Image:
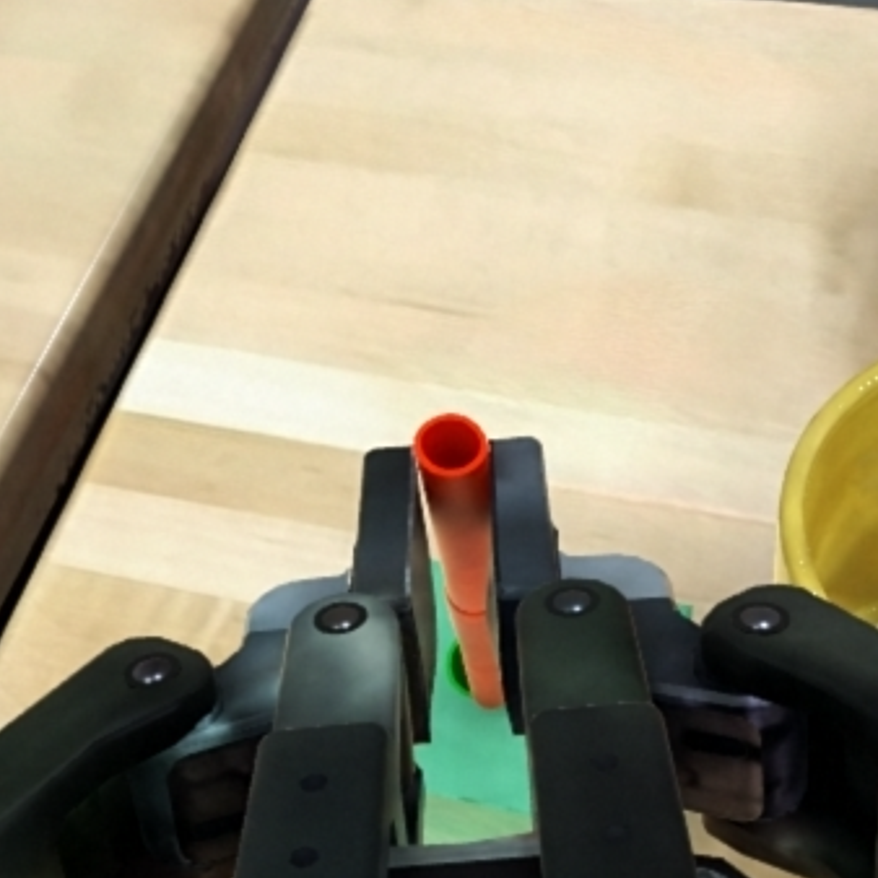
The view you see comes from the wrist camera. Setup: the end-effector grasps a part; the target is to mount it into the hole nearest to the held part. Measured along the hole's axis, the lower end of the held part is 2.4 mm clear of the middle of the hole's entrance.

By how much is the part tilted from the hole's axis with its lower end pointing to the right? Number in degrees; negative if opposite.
-1
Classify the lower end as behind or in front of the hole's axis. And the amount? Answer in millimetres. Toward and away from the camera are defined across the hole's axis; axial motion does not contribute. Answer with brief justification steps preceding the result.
Lower end at [491, 686], hole at [484, 661]
Gap along the axis ≈ 2.4 mm
Pushed straight in, it lands at [492, 691]
Its miss has a component of 30.4 px toward the viewer
Scale that way ≈ 4.09 px/mm
Offset = 30.4 / 4.09 = 7.4 mm
Answer: 7.4 mm in front
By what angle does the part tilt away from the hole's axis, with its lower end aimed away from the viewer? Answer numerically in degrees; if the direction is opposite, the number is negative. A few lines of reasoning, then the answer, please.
Lower end at [491, 686]
50 mm back along its center line: [482, 633]
If it were straight, that would be at [464, 569]
The difference has a component of 61.8 px toward the viewer
At about 4.66 px/mm, that's 61.8 / 4.66 = 13.3 mm
Its tail end leans asin(13.3 / 50) = 15° that way, so its lower end points away from the viewer
Answer: 15
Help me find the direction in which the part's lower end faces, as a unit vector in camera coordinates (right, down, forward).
[0.05, 0.29, 0.96]
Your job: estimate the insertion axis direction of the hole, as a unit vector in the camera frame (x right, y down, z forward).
[0.12, 0.52, 0.84]
